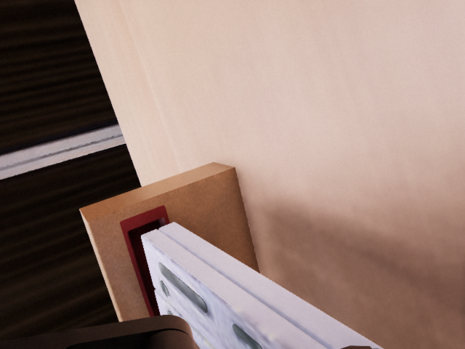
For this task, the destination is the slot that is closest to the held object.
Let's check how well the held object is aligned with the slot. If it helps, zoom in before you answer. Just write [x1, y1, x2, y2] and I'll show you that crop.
[80, 99, 330, 349]
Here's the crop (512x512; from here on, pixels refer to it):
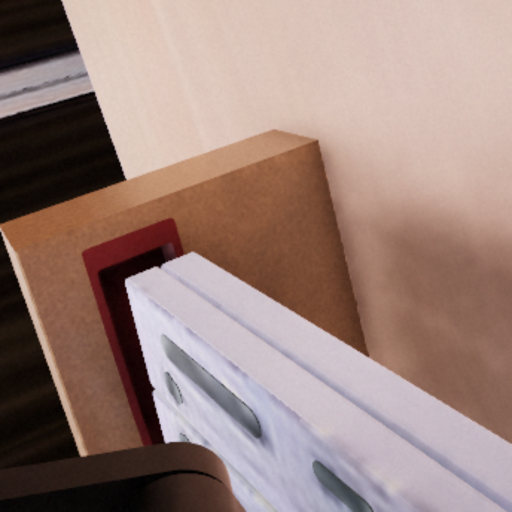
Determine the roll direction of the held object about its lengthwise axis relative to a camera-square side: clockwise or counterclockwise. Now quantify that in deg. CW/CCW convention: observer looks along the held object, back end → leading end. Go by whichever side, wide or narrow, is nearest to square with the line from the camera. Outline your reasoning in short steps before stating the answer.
Across its leading end, its midline runs from (148, 382) to (215, 350)
Square to the camera, that would run from (157, 396) to (207, 337)
So it's rolled about 29° clockwise
So: 29° clockwise
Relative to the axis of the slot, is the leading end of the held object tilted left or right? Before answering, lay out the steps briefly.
Leading end at (182, 366)
50 mm back along its center line: (285, 456)
If it were straight, that would be at (261, 453)
The difference has a component of 25.5 px right
At about 4.47 px/mm, that's 25.5 / 4.47 = 5.7 mm
Its back end leans asin(5.7 / 50) = 7° that way, so its leading end points left
So: left
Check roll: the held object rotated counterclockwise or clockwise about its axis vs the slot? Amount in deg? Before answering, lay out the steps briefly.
Across its leading end, its midline runs from (148, 382) to (215, 350)
Matched to the slot, that would run from (149, 384) to (215, 349)
So it's rolled about 2° clockwise
So: 2° clockwise
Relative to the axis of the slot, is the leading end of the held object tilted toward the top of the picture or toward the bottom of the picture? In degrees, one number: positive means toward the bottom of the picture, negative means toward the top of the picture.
-3
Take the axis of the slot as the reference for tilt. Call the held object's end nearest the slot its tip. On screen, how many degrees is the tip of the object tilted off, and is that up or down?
3°, up
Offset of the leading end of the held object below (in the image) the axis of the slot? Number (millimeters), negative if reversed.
-3.1
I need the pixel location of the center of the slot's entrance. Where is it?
(165, 357)
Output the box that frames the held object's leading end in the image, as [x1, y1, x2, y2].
[122, 249, 235, 478]
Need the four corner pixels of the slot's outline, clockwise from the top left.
(95, 271), (172, 241), (229, 434), (159, 469)
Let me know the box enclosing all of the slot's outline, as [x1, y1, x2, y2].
[95, 241, 229, 469]
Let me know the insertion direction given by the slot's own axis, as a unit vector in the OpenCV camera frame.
[-0.47, -0.13, 0.87]
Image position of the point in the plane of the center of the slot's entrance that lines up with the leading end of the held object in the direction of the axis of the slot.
(165, 347)
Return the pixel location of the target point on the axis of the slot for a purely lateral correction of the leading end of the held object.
(183, 377)
